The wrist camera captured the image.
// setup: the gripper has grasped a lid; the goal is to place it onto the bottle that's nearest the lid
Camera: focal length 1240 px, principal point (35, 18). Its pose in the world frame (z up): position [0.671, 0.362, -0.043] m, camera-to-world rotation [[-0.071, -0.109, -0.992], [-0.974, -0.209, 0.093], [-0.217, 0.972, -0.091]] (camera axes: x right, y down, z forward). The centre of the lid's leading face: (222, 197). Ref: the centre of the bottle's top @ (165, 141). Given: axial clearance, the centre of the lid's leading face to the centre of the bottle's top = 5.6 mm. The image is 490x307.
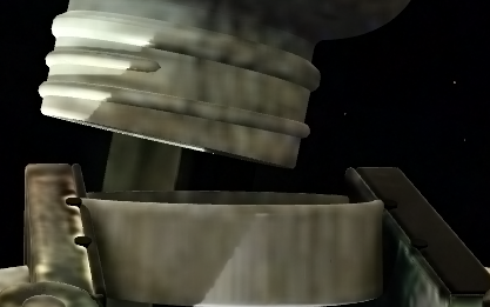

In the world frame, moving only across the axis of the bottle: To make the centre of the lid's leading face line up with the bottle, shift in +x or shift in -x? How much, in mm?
Unclear from this view: somewhere between 12 mm -x and 7 mm +x. I'd look again from closer, or from another side.

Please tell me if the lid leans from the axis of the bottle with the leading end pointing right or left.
Left

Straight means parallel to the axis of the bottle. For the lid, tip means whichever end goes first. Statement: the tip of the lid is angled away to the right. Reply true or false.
false

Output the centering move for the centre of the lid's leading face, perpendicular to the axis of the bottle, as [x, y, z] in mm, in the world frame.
[-6.1, 8.4, 0.0]

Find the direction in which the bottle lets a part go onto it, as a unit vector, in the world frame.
[0.00, 0.00, -1.00]

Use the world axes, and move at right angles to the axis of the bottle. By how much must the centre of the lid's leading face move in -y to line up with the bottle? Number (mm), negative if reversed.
-8

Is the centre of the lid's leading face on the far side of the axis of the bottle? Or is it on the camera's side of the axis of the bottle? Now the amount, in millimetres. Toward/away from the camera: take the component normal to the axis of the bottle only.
Unclear from this view: probably between 21 mm to the camera's side and 1 mm to the camera's side. I'd look again from closer, or from another side.

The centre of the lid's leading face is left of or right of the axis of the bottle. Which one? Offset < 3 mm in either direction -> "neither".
Right

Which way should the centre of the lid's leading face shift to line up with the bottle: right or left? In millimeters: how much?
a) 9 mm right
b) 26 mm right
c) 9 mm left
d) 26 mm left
c
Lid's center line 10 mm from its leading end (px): (223, 276)
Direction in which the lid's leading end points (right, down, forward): [0.01, -1.00, 0.10]
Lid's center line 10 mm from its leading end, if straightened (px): (207, 274)
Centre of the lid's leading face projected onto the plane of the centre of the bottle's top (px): (231, 154)
